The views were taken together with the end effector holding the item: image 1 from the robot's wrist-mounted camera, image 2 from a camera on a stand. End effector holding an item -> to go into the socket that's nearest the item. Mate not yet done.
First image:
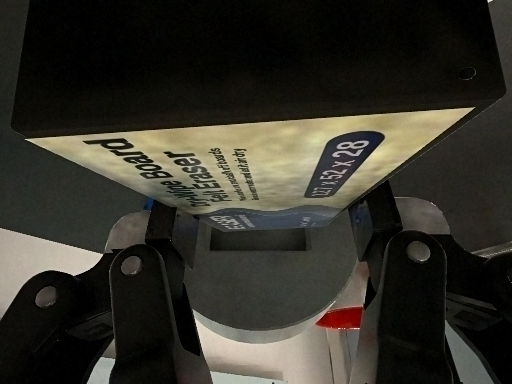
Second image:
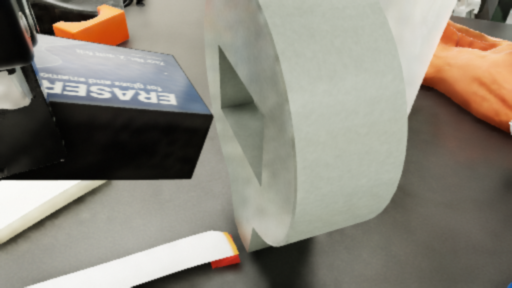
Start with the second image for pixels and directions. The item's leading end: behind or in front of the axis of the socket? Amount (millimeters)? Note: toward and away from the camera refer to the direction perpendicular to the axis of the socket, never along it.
5 mm behind
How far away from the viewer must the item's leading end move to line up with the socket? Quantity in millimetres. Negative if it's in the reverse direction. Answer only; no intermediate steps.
-5
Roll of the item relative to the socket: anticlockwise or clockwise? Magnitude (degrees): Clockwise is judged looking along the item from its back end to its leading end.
2 degrees anticlockwise
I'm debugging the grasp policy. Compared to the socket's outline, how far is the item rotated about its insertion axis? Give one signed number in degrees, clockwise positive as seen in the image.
-2°
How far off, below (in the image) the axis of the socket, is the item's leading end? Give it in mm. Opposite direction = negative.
-4
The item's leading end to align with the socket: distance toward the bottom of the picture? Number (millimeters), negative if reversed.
4
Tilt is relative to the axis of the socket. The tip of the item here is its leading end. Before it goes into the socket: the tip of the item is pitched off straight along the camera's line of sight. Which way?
Away from the lens
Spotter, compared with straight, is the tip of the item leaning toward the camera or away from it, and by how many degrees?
Away from the camera, 17°
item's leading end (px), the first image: (272, 199)
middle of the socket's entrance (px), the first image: (258, 221)
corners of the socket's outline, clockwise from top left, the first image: (210, 194), (306, 195), (312, 251), (204, 250)
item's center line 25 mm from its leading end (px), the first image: (271, 189)
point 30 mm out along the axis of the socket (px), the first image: (259, 191)
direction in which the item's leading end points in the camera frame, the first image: [0.08, 0.21, 0.97]
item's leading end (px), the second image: (182, 112)
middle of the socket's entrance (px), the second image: (238, 111)
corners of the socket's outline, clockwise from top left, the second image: (217, 42), (264, 116), (261, 188), (221, 108)
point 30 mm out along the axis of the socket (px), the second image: (167, 125)
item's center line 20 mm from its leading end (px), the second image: (134, 108)
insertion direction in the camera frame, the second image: [0.94, -0.21, 0.27]
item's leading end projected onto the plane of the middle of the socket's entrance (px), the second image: (233, 103)
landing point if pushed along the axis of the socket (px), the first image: (270, 221)
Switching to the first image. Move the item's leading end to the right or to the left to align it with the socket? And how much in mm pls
7 mm left
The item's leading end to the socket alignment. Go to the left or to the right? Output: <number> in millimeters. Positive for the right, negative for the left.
-7
